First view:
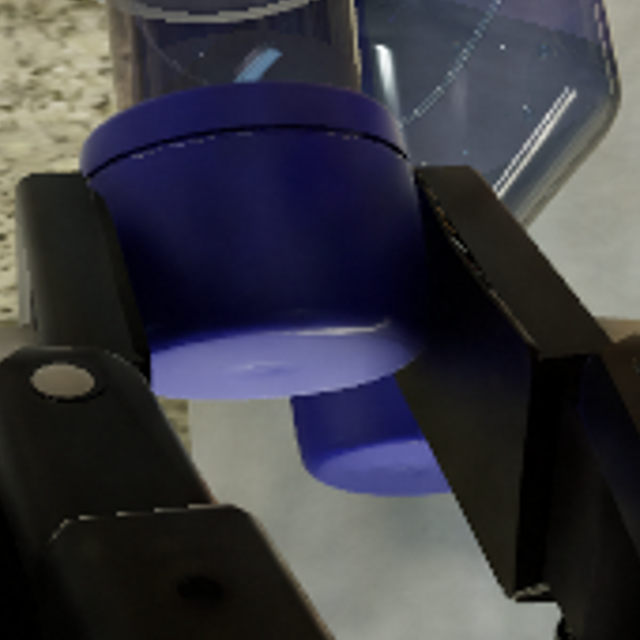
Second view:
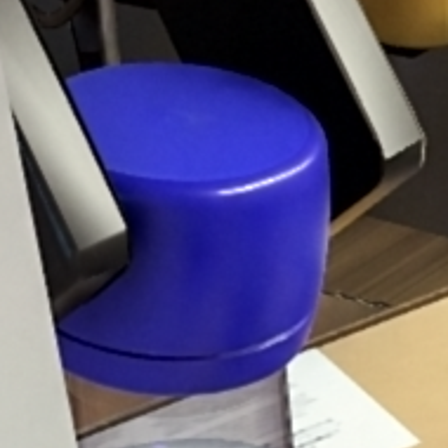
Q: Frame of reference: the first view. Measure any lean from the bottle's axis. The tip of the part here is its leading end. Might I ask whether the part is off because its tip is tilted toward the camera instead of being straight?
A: Yes

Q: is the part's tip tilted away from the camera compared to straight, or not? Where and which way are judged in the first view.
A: no

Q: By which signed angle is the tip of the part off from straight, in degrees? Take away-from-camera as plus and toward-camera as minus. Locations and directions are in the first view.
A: -8°
